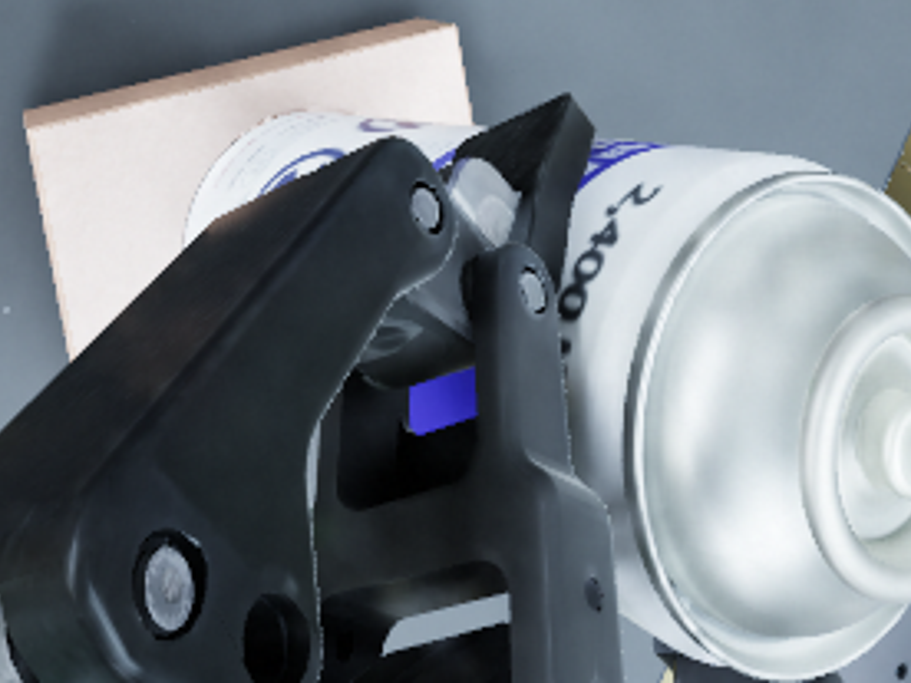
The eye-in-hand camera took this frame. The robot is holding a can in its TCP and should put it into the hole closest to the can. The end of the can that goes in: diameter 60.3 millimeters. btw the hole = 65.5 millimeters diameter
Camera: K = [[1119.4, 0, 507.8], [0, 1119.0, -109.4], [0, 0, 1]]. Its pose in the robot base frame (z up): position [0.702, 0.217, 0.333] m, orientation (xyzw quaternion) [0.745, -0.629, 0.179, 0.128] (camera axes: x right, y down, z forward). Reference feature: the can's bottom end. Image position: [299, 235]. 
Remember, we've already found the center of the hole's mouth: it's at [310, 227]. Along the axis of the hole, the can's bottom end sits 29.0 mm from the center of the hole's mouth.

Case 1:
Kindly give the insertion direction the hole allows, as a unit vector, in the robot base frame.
[0.00, 0.00, -1.00]

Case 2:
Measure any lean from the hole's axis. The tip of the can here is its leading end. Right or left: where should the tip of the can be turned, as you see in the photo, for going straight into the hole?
right

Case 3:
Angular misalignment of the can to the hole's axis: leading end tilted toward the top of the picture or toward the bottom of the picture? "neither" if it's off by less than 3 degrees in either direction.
down

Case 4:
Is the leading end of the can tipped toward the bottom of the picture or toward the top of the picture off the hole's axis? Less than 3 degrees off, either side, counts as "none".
down

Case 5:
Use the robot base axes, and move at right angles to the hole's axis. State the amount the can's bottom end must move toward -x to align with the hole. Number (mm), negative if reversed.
4.1

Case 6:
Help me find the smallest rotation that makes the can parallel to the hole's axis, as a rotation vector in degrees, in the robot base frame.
[-6, -6, 0]

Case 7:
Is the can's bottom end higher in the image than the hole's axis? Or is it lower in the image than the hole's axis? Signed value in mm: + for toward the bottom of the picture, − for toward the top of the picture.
-5.9

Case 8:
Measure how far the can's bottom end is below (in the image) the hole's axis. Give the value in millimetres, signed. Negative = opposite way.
-5.9

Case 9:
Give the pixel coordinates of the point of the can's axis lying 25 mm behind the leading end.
[340, 250]

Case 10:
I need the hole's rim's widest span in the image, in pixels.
254

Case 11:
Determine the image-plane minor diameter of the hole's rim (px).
223

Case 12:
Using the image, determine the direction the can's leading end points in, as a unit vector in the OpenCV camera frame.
[-0.53, 0.13, 0.84]

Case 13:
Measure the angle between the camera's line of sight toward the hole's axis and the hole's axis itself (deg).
21

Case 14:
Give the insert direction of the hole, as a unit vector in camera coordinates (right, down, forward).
[-0.43, 0.03, 0.90]

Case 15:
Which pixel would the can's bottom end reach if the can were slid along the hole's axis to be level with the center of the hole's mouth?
[271, 209]
